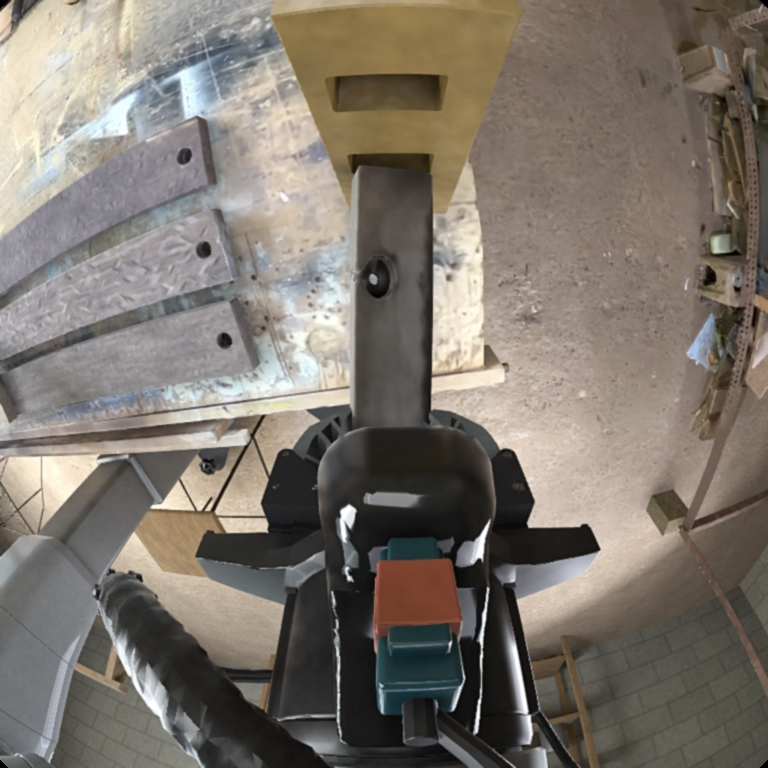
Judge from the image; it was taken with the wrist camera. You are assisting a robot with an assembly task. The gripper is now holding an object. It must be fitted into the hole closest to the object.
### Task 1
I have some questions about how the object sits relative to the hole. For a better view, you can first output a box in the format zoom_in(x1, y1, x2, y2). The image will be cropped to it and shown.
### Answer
zoom_in(190, 20, 560, 390)
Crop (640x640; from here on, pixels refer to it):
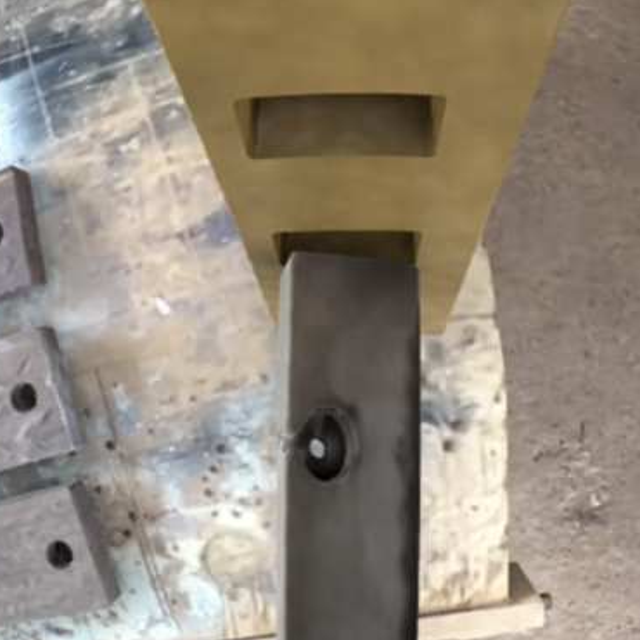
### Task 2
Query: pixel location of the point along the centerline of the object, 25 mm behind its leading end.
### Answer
(347, 336)
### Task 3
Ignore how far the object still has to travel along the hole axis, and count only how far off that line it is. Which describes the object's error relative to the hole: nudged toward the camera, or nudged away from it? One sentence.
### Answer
It's nudged away from the camera.
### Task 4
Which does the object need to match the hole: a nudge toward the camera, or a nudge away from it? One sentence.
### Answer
It needs a nudge toward the camera.
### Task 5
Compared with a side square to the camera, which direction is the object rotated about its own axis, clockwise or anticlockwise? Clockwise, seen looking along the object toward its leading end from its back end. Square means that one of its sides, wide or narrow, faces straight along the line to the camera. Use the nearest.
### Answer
Clockwise
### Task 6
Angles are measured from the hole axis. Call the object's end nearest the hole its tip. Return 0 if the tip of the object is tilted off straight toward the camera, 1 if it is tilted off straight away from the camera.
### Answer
0
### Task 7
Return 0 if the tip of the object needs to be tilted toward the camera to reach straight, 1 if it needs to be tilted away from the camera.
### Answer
1
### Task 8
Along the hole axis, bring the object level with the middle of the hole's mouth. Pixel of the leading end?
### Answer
(346, 261)
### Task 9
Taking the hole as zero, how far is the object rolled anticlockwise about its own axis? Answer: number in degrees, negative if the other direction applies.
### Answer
-15
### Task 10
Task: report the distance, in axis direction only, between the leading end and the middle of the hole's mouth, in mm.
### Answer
1
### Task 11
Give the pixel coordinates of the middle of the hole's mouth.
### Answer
(347, 248)
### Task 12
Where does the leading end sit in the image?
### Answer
(346, 265)
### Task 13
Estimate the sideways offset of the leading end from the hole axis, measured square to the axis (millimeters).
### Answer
10
